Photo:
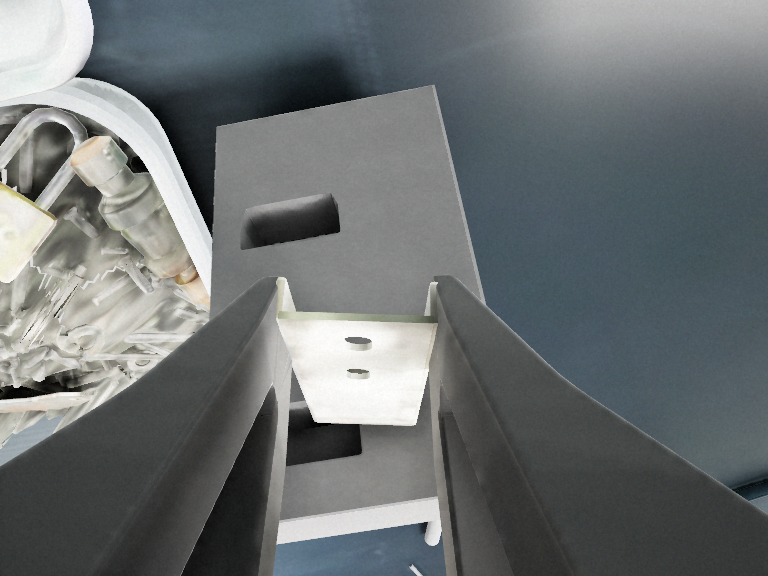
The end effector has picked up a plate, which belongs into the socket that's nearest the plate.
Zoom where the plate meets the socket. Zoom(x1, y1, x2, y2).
zoom(190, 120, 630, 560)
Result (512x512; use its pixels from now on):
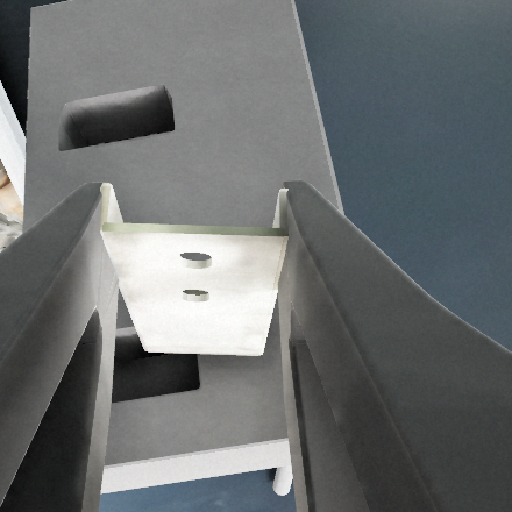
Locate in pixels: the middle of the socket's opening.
(126,363)
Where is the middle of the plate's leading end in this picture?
(204,331)
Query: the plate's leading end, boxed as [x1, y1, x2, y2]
[144, 308, 263, 356]
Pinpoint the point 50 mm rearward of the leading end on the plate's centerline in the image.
(196,218)
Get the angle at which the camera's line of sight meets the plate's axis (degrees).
15 degrees
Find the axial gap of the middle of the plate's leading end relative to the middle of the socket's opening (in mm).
6.8 mm
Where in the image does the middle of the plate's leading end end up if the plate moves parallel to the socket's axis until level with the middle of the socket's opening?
(210,344)
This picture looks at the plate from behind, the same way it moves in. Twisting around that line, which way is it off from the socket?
Clockwise.
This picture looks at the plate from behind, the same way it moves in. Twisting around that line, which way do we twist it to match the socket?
Counterclockwise.
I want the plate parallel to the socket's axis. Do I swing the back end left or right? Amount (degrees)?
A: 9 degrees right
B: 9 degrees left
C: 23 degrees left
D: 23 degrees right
B
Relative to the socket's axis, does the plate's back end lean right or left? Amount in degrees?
Right, 9 degrees
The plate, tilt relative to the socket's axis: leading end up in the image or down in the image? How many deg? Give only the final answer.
Up, 6 degrees
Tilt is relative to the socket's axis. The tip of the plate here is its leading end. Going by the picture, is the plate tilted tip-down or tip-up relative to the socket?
tip-up
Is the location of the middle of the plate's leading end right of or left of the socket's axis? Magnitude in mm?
Right, 15.7 mm
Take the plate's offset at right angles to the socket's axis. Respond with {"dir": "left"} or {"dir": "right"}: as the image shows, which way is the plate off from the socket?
{"dir": "right"}
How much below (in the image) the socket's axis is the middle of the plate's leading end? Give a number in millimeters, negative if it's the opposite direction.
-2.7
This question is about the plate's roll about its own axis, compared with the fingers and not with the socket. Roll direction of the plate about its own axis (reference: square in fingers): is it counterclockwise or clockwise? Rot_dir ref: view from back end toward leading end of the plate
Clockwise
